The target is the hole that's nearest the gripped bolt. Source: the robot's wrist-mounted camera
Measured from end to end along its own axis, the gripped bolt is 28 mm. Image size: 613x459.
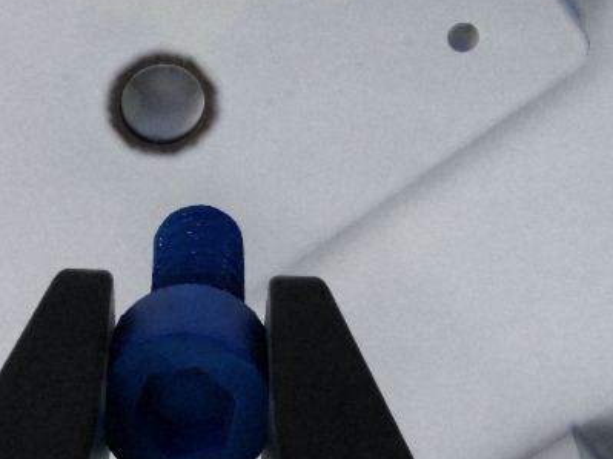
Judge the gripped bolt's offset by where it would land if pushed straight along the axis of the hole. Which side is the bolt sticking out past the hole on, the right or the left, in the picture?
right
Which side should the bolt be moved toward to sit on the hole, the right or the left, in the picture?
left
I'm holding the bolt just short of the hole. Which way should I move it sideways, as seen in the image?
Left.
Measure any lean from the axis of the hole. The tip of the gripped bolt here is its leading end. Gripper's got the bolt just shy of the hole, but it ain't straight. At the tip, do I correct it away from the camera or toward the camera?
Toward
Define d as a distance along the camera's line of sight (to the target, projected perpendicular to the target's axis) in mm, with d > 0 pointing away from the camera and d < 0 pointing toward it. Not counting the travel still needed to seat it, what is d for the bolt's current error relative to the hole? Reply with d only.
-2.7
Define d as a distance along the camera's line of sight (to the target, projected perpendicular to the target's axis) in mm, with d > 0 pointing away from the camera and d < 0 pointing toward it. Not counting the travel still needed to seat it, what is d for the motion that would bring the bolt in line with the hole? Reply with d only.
2.7
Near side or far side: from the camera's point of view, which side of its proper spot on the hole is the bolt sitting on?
Near side
